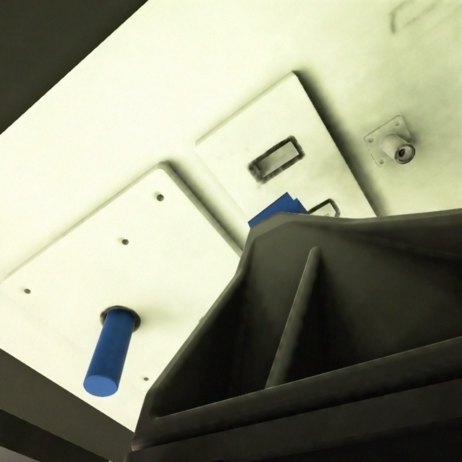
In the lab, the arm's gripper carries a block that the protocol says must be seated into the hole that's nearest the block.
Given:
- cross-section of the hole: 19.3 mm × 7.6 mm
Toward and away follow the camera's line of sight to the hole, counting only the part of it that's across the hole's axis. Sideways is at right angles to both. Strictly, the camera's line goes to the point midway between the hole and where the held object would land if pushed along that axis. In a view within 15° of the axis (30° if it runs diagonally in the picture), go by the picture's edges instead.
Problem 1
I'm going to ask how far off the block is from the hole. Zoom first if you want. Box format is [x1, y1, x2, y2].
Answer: [180, 100, 340, 260]
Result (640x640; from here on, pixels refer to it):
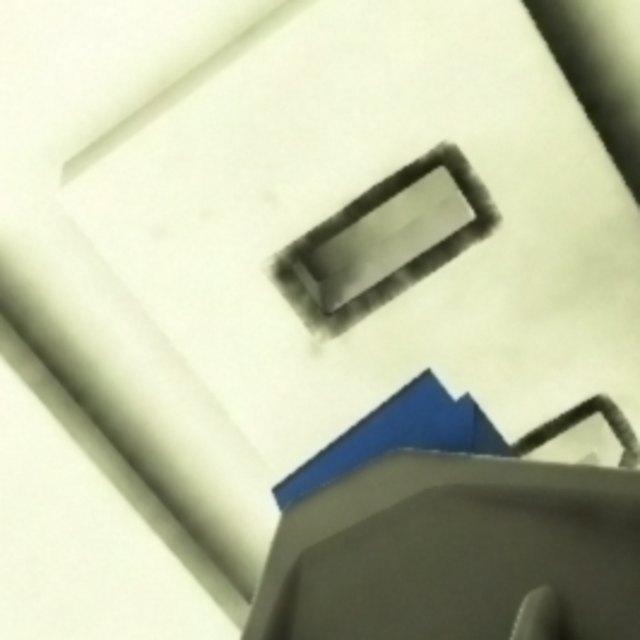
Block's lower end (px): (368, 452)
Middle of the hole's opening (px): (383, 243)
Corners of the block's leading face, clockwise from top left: (270, 489), (428, 367), (466, 415), (310, 534)
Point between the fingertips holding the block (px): (383, 523)
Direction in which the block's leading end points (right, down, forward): [-0.14, -0.46, 0.88]
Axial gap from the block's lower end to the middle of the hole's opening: 29.7 mm
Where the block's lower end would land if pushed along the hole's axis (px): (332, 323)
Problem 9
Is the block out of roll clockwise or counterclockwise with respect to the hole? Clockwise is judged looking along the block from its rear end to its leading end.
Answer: Counterclockwise
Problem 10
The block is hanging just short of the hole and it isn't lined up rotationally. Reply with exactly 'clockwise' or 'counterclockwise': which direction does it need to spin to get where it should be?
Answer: clockwise
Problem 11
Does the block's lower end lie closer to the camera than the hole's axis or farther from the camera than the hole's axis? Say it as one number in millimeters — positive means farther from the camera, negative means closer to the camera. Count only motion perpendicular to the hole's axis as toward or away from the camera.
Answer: 6.8
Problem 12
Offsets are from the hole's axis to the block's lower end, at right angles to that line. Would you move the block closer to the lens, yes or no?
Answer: Yes
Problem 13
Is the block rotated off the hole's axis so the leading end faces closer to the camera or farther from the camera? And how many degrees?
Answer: 2 degrees farther
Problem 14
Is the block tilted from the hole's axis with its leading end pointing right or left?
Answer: Left
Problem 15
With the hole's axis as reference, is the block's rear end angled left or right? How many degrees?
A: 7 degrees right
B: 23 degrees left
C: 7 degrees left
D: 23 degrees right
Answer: A
